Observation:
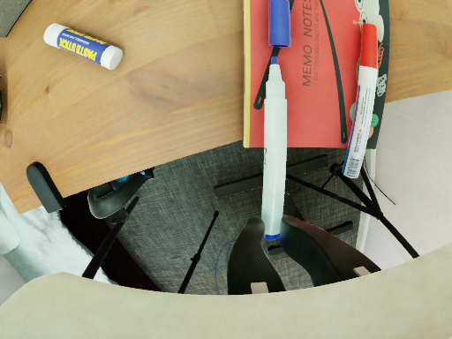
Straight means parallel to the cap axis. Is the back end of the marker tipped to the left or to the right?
right

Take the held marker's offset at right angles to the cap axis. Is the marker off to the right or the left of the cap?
It's off to the left.

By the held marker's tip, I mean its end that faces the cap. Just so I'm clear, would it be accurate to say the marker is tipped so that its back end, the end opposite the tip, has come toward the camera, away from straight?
Yes

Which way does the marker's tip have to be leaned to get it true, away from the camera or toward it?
Toward
